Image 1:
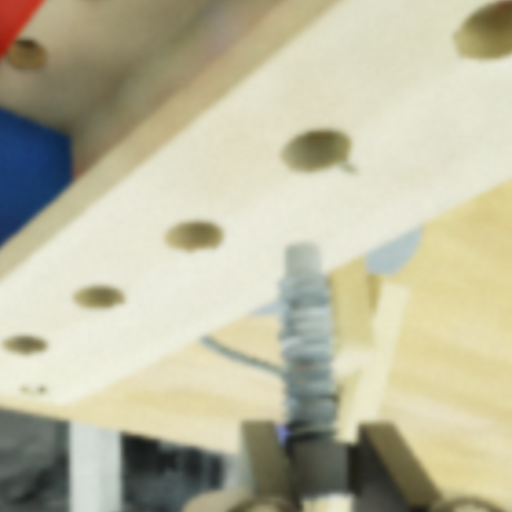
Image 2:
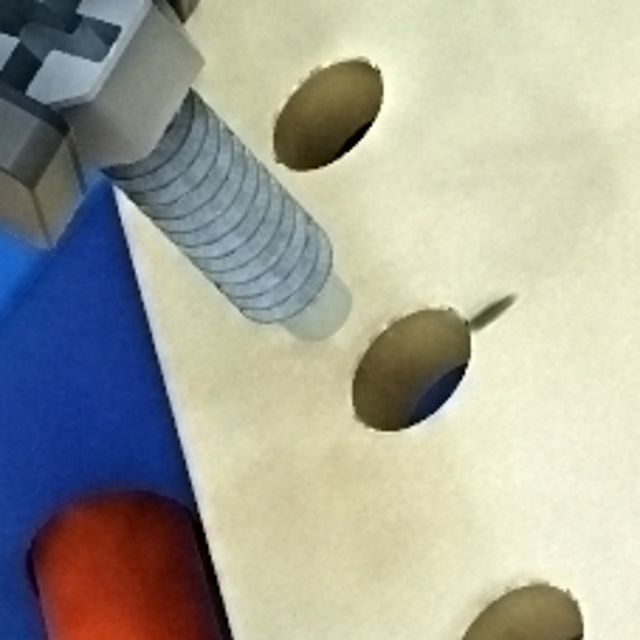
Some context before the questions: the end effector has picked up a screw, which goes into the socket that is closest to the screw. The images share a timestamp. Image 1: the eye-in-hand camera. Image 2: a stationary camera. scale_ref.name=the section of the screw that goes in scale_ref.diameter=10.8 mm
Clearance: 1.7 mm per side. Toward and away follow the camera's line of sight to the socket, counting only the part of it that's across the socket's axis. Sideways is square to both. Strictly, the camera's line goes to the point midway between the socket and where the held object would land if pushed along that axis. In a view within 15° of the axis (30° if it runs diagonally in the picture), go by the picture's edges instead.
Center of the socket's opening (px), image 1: [316, 152]
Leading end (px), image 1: [302, 247]
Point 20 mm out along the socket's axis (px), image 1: [325, 239]
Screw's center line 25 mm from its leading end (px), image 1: [308, 367]
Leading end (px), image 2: [321, 311]
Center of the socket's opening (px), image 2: [409, 368]
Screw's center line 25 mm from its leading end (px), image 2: [195, 180]
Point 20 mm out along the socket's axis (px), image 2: [295, 261]
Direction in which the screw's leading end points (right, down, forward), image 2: [0.39, 0.48, 0.79]
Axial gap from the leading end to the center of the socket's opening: 18.5 mm
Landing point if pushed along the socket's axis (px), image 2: [426, 409]
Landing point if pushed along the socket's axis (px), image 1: [294, 168]

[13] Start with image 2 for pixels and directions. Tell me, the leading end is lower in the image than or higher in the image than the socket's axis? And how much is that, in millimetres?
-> 1.9 mm lower

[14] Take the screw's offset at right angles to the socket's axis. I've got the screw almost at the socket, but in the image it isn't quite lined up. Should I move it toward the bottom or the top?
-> top

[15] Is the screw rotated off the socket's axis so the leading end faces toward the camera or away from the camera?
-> Away

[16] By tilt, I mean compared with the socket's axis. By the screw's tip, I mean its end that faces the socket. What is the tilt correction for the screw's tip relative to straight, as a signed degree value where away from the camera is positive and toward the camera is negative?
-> -9°

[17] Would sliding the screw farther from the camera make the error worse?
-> No

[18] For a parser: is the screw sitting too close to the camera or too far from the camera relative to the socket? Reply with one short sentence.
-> It is too close to the camera.

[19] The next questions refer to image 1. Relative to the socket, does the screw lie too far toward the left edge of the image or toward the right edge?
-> It lies too far toward the left edge.

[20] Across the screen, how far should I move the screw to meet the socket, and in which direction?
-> 4.8 mm to the right
